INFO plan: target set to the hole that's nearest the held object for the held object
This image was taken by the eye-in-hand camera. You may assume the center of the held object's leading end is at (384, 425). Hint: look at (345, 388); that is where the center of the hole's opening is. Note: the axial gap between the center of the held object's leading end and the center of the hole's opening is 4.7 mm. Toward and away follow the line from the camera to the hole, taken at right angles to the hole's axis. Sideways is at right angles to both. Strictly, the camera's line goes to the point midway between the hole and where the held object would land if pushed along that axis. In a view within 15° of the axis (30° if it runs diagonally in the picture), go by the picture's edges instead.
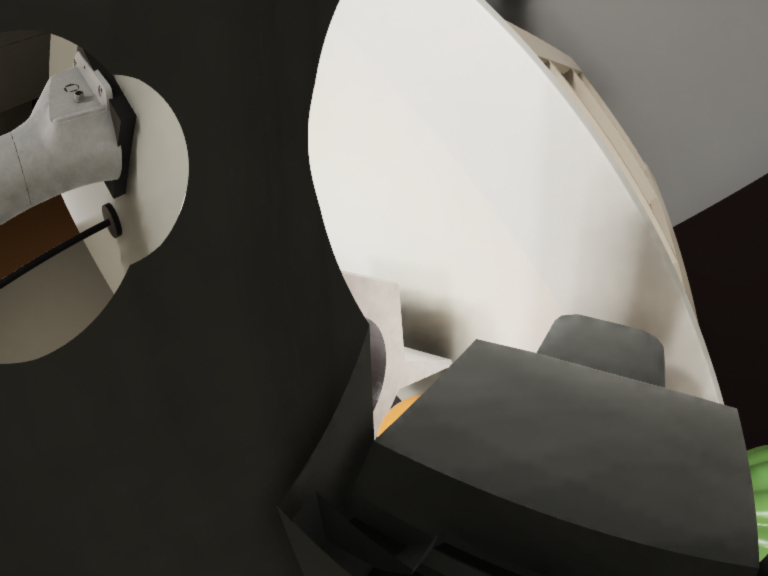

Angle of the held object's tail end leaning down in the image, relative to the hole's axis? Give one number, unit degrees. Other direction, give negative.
0
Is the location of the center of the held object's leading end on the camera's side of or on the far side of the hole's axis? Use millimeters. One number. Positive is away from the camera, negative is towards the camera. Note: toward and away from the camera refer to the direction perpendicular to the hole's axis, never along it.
12.6
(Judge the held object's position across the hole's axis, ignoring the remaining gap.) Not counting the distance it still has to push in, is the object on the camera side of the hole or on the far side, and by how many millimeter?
On the far side, 12.6 mm.
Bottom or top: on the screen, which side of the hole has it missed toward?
bottom
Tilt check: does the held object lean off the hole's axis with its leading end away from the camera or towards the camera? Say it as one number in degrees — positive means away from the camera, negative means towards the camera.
-1
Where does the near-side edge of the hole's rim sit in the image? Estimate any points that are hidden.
(302, 368)
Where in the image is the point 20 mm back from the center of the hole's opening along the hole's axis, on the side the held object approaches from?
(438, 423)
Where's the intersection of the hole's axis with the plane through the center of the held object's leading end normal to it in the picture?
(365, 396)
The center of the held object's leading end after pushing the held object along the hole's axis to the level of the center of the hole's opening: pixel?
(366, 418)
